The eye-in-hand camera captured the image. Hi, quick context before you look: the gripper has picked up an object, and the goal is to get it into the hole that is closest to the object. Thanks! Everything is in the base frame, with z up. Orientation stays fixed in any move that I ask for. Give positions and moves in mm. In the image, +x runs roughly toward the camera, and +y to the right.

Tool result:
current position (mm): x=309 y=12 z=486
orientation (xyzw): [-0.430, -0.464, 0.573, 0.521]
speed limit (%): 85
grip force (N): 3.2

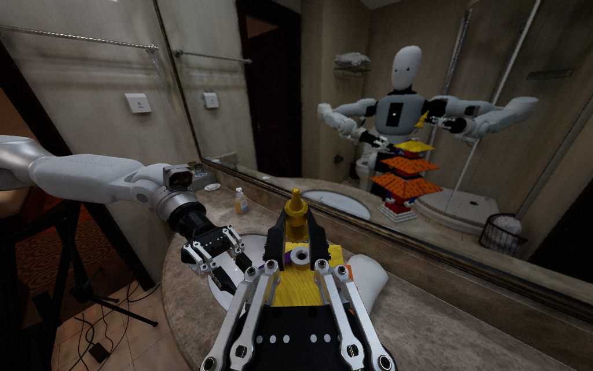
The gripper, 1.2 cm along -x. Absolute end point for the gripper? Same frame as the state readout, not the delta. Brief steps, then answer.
Now at x=309 y=12 z=486
Move by x=-12 y=0 z=0
x: 309 - 12 = 297
y: 12 + 0 = 12
z: 486 + 0 = 486
Answer: x=297 y=12 z=486
